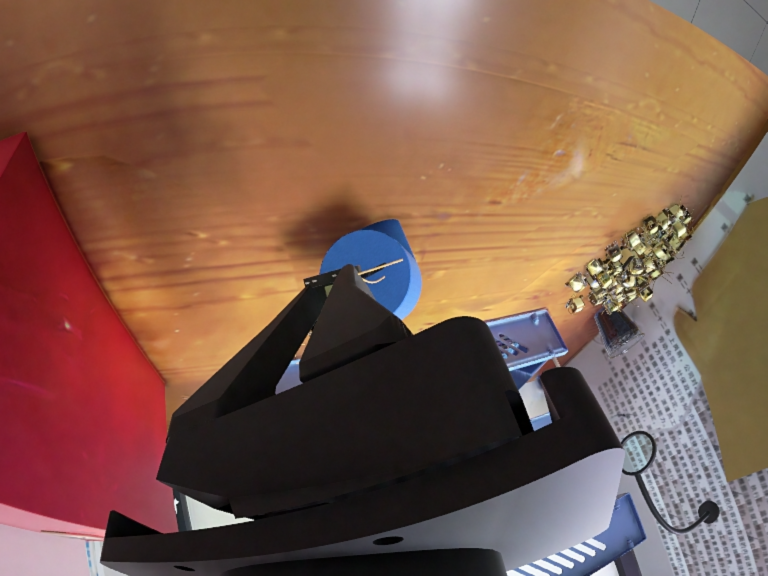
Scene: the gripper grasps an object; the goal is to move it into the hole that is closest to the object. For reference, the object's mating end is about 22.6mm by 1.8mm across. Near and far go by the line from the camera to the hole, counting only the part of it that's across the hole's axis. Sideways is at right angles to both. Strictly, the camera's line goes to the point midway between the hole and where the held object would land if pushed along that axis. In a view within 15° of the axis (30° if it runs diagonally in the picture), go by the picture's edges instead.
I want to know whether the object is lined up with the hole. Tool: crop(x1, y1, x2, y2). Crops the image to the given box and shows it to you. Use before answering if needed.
crop(310, 230, 420, 340)
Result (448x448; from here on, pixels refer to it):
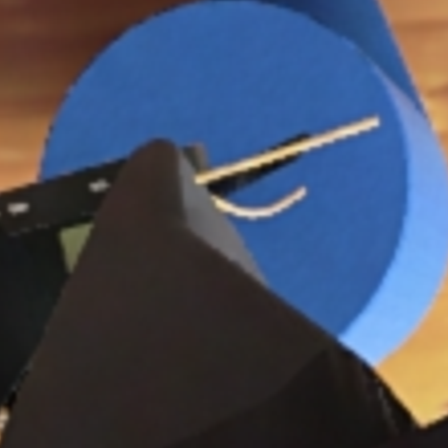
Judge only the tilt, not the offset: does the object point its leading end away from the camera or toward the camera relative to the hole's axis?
Away
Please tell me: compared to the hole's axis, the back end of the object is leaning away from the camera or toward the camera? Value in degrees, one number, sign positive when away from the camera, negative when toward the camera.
-9
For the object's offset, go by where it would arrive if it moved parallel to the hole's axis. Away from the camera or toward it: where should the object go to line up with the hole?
Away from it
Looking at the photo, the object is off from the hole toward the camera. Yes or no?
Yes
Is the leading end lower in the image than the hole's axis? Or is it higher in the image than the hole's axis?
Lower
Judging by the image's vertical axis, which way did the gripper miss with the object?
Down
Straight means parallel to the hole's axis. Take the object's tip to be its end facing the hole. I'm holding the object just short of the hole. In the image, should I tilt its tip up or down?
Down
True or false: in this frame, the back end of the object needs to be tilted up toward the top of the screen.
True
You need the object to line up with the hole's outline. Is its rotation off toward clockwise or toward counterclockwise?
It's off toward clockwise.
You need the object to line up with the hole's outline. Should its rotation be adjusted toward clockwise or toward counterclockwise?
It should be adjusted toward counterclockwise.
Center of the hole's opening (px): (215, 189)
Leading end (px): (212, 214)
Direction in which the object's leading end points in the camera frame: [0.17, -0.09, 0.98]
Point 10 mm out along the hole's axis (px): (190, 178)
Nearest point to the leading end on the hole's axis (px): (154, 162)
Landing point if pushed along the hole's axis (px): (268, 236)
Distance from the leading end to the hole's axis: 9.5 mm
